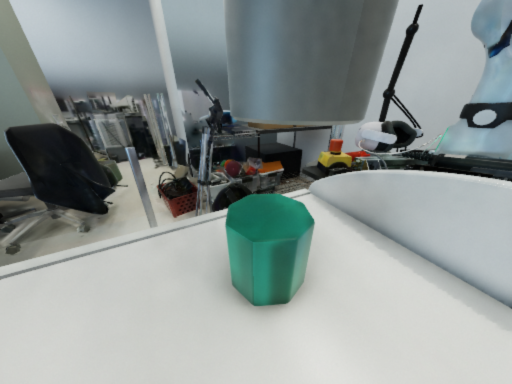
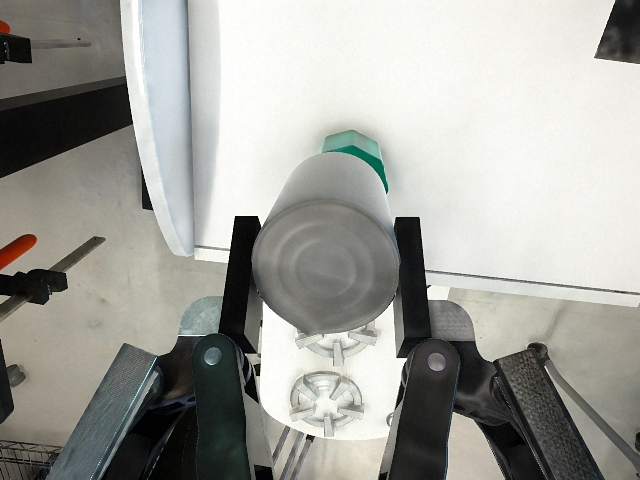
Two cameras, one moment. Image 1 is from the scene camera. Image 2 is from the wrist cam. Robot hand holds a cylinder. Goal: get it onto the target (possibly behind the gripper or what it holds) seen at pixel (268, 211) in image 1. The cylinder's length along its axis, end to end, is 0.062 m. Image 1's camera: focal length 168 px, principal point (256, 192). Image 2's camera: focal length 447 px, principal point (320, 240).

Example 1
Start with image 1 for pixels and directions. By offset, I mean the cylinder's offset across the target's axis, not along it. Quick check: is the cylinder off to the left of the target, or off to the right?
It's off to the right.
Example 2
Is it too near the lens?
Yes
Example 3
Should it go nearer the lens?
No
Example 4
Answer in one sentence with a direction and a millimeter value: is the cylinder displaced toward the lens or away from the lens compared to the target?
It is displaced 0.9 mm toward the lens.
